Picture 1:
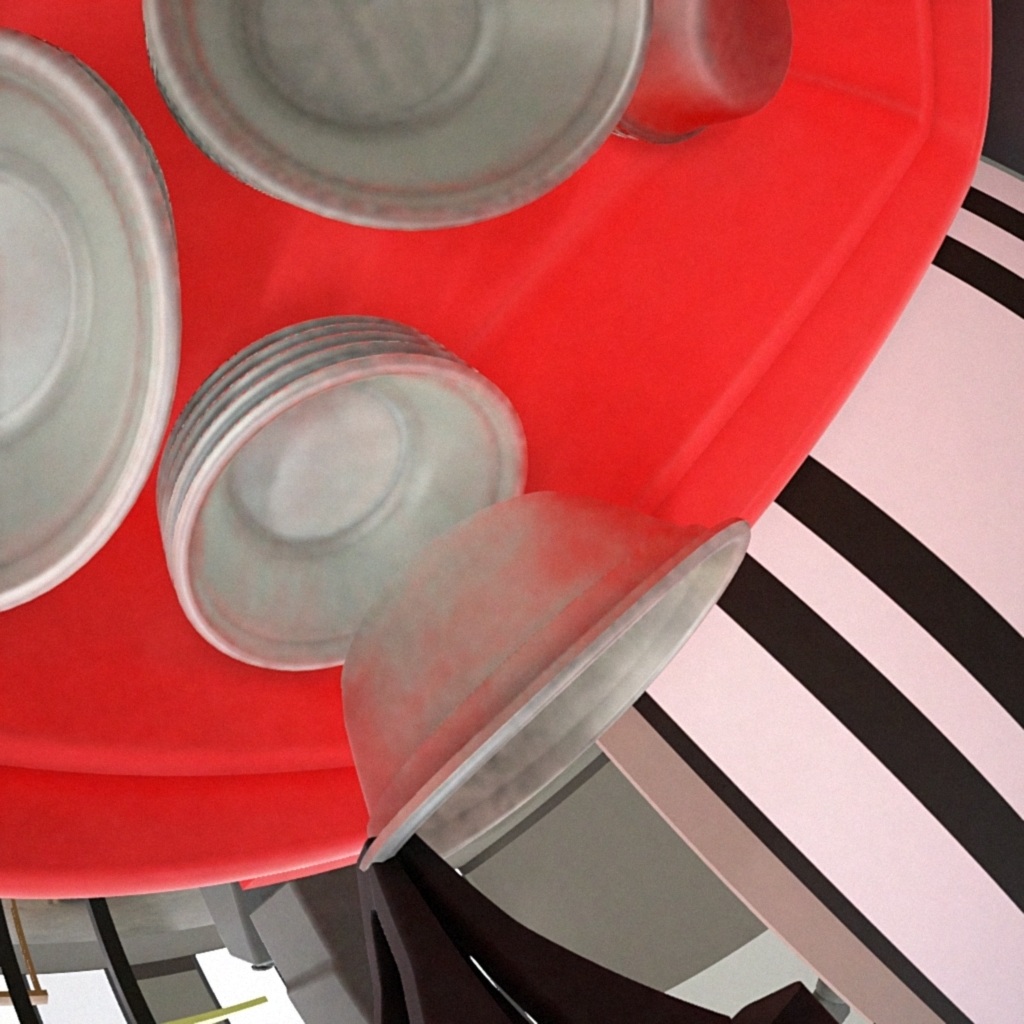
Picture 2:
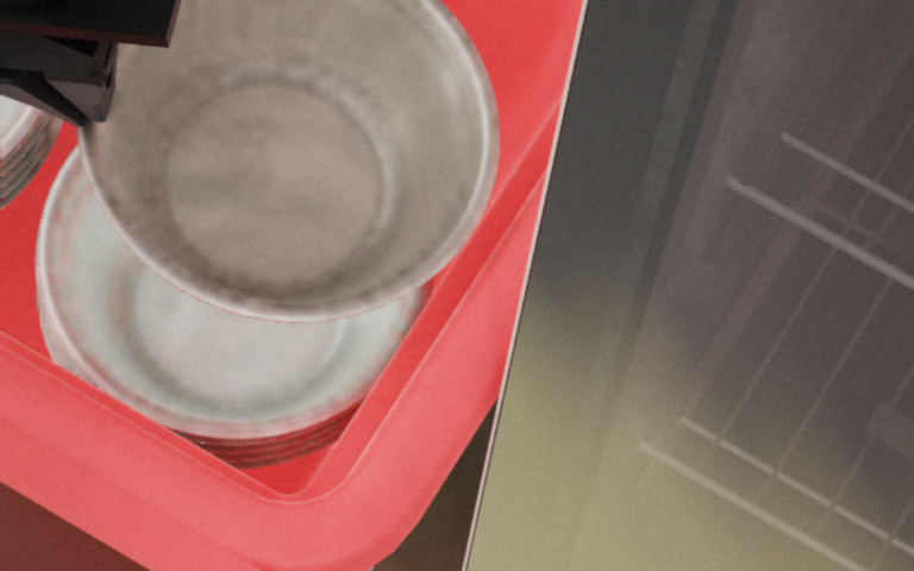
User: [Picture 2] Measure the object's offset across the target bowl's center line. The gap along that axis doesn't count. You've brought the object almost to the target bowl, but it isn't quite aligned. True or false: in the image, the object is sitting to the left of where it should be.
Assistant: False
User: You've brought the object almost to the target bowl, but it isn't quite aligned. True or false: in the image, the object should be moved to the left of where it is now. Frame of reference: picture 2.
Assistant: True
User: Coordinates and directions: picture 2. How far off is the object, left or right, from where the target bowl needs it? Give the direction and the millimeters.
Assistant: 11.3 mm right
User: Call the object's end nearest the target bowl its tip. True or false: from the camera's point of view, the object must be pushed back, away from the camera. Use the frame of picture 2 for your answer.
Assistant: False
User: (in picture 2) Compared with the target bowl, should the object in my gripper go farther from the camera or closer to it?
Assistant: It should go closer to the camera.
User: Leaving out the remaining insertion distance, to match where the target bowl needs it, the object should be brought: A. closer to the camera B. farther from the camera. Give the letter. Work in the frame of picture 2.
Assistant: A
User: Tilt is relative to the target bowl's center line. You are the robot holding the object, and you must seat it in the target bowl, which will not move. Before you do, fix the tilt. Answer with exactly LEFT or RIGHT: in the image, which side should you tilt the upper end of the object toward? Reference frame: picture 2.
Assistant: LEFT
